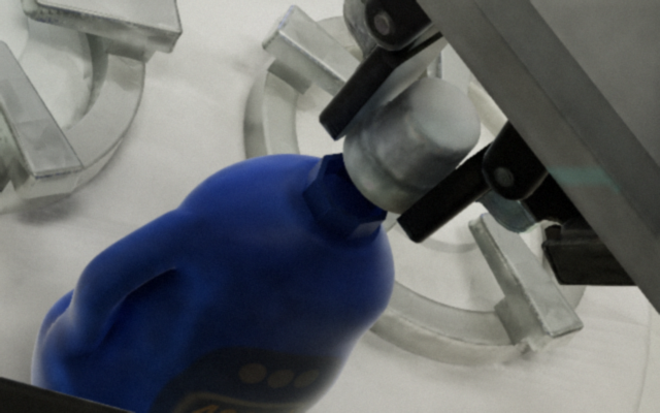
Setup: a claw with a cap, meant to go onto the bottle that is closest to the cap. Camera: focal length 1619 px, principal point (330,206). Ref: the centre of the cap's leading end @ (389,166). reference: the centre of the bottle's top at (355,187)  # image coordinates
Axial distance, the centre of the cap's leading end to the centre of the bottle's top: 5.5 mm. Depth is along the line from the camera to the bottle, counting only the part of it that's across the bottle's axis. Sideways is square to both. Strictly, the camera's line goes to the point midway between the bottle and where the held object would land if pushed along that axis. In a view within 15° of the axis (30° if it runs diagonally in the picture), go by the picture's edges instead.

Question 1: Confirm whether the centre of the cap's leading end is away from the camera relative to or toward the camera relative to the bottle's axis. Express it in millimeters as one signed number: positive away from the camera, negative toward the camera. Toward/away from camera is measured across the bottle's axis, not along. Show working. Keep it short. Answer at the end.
Leading end at (389,166), bottle at (355,187)
Gap along the axis ≈ 5.5 mm
Pushed straight on, it lands at (376,180)
Its miss has a component of 19.6 px away from the camera
Scale that way ≈ 2.92 px/mm
Offset = 19.6 / 2.92 = 6.7 mm
=> 6.7
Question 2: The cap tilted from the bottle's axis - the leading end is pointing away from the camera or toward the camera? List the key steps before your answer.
If it were straight, the cap would be seen about 50° from end-on
It's seen about 44° from end-on
Its tail end leans 50 - 44 = 6° toward the camera, so its leading end points away from the camera
=> Away
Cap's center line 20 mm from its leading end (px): (436,121)
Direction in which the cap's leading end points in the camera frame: [-0.47, 0.46, 0.75]
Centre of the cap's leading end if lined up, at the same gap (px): (368,173)
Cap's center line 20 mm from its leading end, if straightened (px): (439,115)
